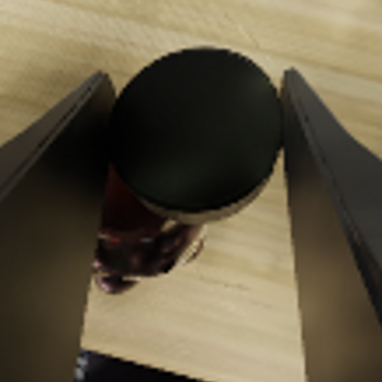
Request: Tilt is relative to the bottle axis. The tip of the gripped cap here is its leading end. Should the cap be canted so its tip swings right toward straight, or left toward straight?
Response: Left
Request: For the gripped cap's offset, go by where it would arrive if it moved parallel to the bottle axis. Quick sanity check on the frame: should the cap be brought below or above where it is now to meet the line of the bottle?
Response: Below
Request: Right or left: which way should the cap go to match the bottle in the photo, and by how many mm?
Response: Left, 18 mm
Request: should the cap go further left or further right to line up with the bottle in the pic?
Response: further left
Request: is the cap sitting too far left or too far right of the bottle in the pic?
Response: too far right
